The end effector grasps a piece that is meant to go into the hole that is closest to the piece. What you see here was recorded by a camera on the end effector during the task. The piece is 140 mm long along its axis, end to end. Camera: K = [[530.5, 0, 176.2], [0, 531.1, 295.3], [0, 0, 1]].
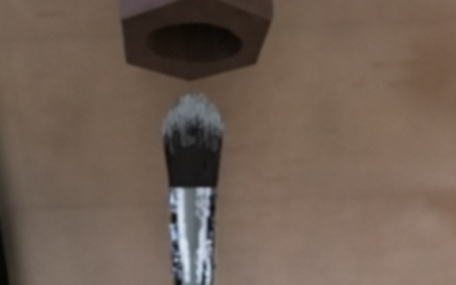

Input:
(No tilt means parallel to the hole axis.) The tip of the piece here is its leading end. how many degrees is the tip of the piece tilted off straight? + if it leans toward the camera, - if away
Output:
+17°

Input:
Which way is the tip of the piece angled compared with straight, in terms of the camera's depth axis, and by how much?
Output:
Toward the camera, 17°

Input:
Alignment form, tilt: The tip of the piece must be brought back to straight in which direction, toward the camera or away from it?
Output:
The tip must be brought back 17° away from the camera.
